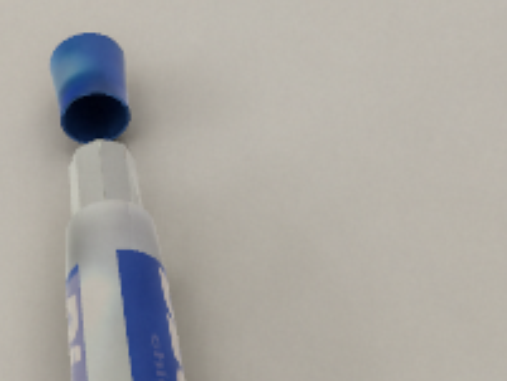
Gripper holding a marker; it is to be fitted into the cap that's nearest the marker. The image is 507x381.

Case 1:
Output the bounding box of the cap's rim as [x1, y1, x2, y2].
[63, 93, 127, 142]

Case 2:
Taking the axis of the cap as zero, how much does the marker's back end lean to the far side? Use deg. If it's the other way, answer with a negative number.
-2

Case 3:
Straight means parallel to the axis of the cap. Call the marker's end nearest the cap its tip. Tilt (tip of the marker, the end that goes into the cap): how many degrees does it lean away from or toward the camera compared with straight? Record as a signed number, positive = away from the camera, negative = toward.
2°

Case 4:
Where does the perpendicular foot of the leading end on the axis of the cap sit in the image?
[104, 178]

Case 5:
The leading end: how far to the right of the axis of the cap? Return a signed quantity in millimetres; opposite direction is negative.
0.0

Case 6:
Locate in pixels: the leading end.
[101, 164]

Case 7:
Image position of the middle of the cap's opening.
[95, 118]

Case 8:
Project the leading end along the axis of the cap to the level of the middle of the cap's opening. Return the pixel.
[93, 105]

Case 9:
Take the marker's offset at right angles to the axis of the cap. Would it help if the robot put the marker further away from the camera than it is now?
Yes

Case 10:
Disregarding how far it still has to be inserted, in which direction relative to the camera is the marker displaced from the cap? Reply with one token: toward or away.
toward
